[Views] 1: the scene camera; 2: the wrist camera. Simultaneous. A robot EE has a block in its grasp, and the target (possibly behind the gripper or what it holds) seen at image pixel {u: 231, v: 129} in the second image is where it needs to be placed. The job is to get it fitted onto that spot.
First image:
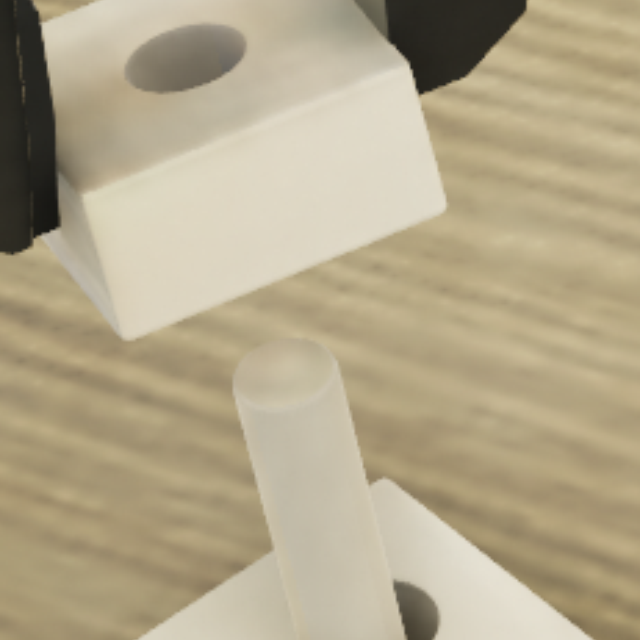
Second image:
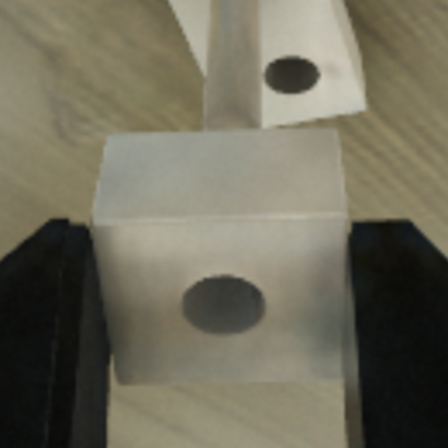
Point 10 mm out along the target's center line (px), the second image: (229, 187)

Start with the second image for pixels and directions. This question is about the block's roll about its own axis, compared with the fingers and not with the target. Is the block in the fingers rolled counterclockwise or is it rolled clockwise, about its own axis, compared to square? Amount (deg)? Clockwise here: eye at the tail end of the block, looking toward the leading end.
1° counterclockwise
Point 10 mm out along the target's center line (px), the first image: (261, 285)
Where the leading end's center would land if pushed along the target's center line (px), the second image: (230, 112)
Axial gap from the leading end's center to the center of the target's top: 16.2 mm
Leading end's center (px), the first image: (229, 205)

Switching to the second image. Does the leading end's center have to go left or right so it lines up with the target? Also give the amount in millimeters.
0.3 mm right

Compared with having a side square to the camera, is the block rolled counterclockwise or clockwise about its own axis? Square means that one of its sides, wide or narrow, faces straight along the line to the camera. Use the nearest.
Counterclockwise

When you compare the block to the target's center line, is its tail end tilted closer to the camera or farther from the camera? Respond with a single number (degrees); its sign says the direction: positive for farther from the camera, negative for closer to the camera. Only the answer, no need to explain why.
-11
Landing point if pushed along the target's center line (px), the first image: (264, 343)
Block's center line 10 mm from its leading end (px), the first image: (201, 106)
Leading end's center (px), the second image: (227, 210)

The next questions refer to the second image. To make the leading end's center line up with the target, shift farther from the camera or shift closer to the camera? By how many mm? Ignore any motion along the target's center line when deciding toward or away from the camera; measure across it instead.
4.0 mm farther
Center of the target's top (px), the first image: (282, 370)
